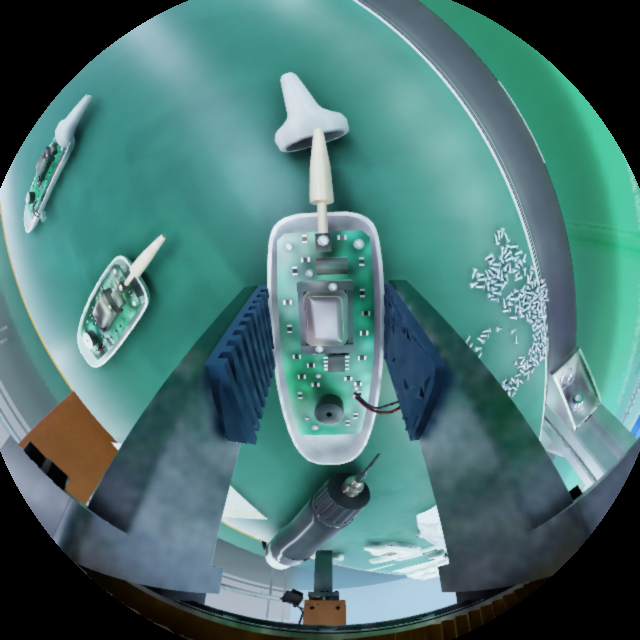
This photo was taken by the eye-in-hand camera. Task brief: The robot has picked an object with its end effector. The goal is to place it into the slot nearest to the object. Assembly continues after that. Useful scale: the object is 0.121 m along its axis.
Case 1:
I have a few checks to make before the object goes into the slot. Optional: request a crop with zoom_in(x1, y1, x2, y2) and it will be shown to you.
zoom_in(220, 10, 400, 190)
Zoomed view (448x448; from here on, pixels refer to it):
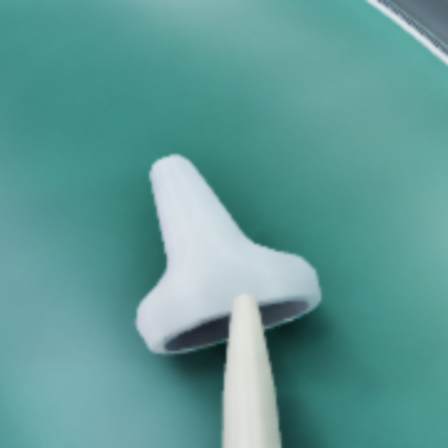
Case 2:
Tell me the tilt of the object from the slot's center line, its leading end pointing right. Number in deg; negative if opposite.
15
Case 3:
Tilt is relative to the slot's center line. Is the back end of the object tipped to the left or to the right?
left
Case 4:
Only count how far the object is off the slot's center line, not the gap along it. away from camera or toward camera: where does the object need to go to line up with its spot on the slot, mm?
away from camera, 13.6 mm
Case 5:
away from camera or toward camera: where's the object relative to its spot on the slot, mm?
toward camera, 13.6 mm
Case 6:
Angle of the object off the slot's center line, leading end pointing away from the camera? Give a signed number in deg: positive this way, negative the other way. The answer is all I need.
9
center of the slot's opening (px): (237, 324)
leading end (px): (244, 299)
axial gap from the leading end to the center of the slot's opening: 2.5 mm
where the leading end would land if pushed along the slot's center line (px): (238, 284)
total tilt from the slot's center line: 18 deg
